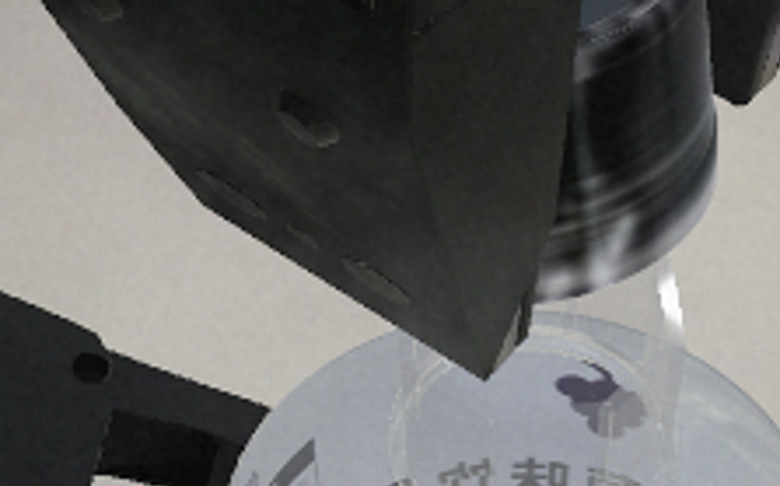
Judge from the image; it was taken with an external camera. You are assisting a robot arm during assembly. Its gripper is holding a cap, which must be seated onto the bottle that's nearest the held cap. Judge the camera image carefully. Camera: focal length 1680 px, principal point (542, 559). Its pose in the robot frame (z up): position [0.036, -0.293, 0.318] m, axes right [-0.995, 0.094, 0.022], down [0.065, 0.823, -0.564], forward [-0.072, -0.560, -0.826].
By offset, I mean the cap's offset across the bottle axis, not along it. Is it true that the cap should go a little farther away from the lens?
No

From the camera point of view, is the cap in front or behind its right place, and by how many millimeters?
Behind, 2.1 mm

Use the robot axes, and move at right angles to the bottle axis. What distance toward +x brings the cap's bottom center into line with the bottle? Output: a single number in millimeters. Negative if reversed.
-1.5

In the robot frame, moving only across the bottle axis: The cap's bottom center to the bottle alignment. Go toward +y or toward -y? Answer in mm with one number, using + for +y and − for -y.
2.2

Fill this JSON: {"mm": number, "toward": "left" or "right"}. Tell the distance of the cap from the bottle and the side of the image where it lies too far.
{"mm": 1.7, "toward": "left"}

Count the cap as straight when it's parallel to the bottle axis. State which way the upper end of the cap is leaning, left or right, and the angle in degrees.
Left, 7 degrees

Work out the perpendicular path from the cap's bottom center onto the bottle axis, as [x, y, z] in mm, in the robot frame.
[-1.5, 2.2, 0.0]

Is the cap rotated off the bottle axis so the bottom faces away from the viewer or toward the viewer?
toward

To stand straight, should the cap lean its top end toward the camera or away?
toward

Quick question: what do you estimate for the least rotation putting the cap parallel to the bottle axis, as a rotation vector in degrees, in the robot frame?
[-6, -6, 0]

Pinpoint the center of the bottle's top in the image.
(538, 307)

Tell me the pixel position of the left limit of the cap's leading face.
(327, 192)

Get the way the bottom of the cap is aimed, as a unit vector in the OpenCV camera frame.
[0.09, 0.64, 0.76]

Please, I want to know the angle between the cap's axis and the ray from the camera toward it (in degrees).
53°

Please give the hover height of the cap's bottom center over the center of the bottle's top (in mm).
12.9 mm

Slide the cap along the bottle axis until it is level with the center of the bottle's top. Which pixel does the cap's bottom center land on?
(519, 289)

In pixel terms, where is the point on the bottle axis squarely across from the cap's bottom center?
(542, 197)

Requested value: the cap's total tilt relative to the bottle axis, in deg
9°
